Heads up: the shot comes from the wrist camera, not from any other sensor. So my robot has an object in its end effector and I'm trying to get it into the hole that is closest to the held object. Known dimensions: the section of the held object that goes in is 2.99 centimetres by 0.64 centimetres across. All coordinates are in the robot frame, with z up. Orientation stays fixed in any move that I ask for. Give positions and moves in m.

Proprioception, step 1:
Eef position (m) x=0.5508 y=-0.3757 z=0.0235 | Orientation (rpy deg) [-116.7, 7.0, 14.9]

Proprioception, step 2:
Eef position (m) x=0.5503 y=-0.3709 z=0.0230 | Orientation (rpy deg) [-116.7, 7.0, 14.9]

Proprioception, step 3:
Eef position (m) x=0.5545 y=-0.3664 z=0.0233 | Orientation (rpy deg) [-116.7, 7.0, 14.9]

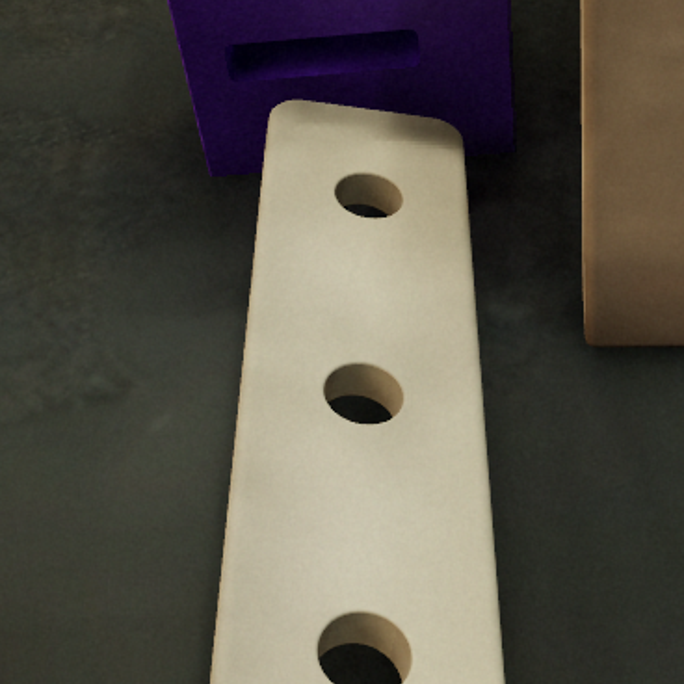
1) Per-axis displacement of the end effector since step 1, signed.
x=0.0037 y=0.0093 z=-0.0002
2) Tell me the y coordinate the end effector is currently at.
-0.3664
